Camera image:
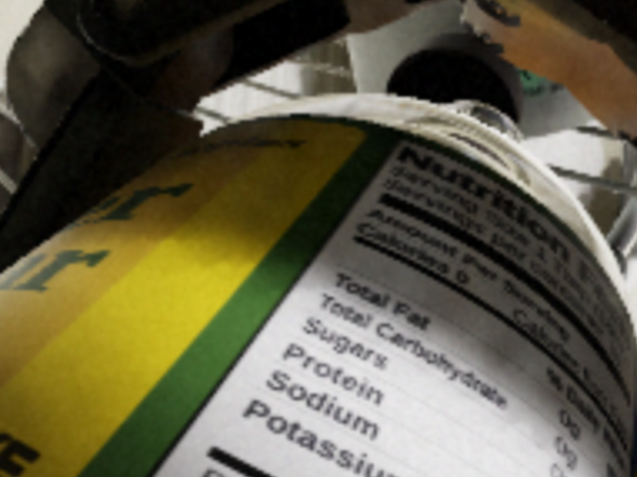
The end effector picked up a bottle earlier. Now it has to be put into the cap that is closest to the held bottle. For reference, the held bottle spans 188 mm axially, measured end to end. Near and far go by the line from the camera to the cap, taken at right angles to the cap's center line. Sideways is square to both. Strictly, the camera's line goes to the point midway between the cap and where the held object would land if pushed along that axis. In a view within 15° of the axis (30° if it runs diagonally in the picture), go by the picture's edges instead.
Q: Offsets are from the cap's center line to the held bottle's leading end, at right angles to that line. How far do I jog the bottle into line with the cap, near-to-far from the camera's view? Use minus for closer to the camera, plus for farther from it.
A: -3.2 mm
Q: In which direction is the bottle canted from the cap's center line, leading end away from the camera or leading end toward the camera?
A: Away
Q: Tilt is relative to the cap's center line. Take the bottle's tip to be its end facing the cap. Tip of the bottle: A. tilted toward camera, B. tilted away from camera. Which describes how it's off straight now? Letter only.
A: B
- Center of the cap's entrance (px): [448, 112]
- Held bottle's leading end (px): [470, 154]
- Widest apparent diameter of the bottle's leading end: 115 px
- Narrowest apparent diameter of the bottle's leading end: 102 px
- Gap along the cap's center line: 4.8 mm
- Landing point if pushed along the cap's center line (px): [476, 142]
